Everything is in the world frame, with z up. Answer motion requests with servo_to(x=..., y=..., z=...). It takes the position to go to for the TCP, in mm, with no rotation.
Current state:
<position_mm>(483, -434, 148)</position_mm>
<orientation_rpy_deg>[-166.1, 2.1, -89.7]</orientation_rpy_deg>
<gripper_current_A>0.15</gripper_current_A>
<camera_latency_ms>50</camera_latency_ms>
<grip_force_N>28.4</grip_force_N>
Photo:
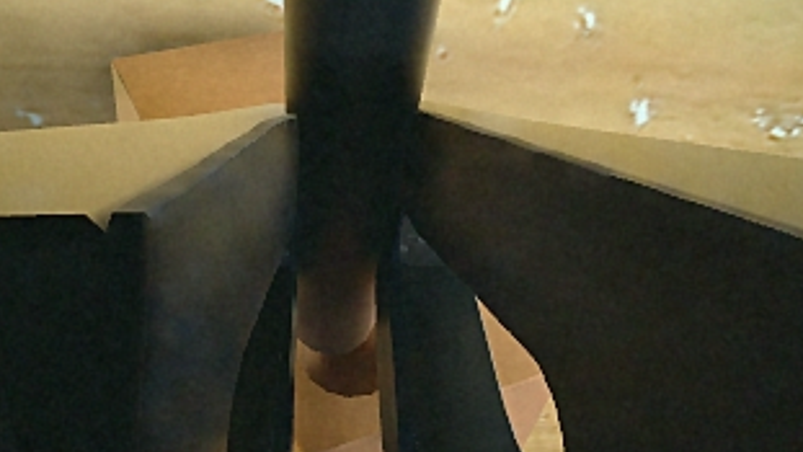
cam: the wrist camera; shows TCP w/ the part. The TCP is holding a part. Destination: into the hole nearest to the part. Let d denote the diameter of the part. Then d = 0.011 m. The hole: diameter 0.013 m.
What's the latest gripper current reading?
0.15 A
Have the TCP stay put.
servo_to(x=483, y=-434, z=148)
